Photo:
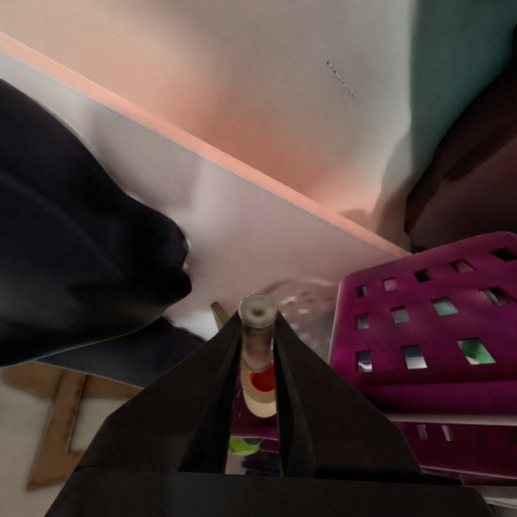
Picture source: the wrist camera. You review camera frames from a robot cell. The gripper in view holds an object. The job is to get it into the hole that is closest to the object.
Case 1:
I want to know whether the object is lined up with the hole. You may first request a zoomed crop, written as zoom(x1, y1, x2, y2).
zoom(170, 280, 300, 410)
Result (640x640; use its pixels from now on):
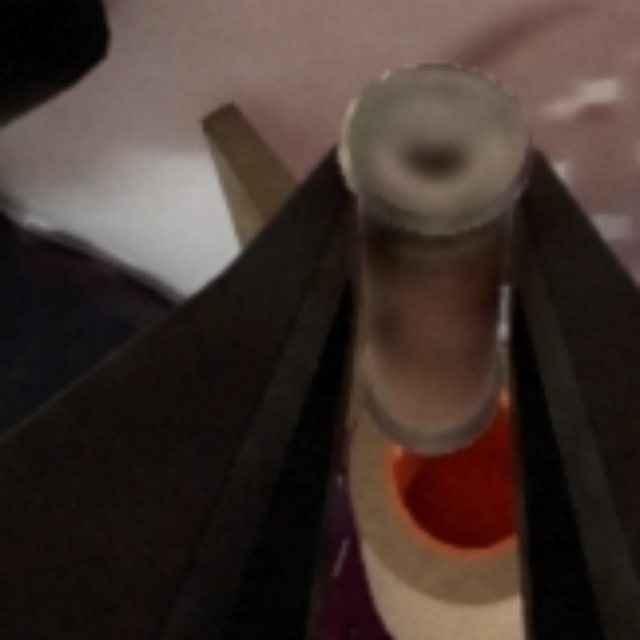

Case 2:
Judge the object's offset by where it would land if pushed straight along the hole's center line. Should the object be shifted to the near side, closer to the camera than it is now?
Yes

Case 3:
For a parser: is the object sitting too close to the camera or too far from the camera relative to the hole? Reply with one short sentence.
It is too far from the camera.

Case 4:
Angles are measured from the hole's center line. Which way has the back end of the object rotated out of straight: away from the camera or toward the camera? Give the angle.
Away from the camera, 3.5°

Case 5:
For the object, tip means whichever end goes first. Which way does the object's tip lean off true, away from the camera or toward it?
Toward

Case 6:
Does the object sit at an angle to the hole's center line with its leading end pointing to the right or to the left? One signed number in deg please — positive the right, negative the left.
-0.9

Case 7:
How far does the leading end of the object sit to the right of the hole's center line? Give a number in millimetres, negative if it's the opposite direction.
-5

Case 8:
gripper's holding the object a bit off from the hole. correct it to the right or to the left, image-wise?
to the right
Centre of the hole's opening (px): [469, 460]
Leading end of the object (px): [431, 379]
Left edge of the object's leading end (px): [360, 377]
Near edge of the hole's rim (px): [468, 550]
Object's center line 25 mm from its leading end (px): [433, 282]
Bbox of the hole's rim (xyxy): [393, 380, 545, 549]
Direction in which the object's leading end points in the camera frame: [-0.01, 0.76, 0.65]
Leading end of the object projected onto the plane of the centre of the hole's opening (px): [433, 439]
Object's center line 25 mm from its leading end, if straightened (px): [429, 295]
